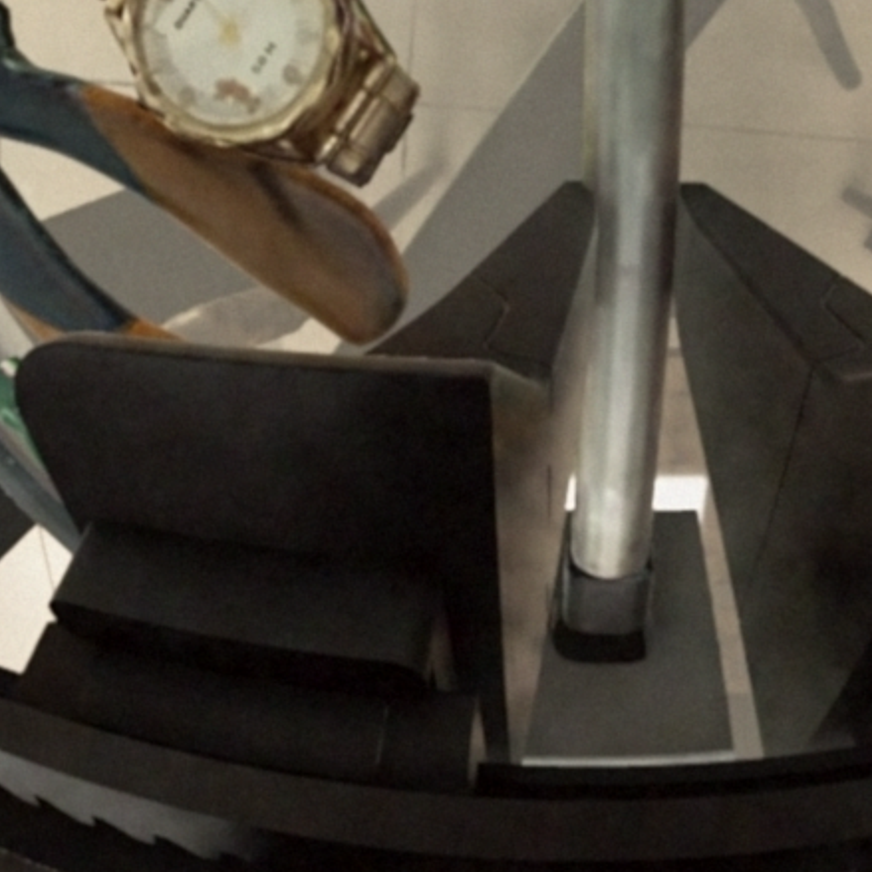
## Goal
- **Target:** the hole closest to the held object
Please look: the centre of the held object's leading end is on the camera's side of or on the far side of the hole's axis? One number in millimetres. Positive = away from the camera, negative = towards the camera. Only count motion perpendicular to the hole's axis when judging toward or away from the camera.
+2.0
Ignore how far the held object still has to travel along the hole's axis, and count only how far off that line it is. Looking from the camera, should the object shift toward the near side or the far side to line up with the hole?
Near side
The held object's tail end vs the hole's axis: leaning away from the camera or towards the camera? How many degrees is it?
Away, 10 deg
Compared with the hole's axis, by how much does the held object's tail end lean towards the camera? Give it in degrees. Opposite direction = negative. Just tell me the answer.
-10
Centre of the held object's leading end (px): (605, 609)
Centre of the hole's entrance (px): (602, 624)
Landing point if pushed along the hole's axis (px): (604, 614)
